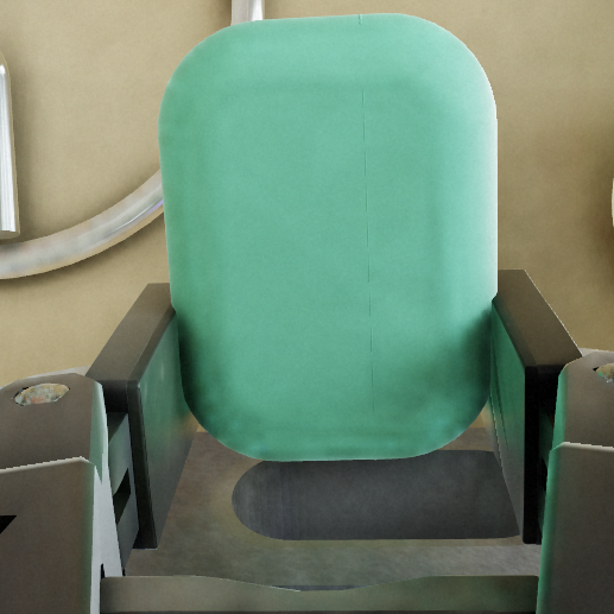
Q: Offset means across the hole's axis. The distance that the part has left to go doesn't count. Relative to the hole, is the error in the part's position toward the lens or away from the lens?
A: Toward the lens
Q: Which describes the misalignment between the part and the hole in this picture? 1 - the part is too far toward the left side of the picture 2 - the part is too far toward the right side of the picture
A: 1
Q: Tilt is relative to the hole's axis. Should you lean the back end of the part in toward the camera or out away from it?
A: toward
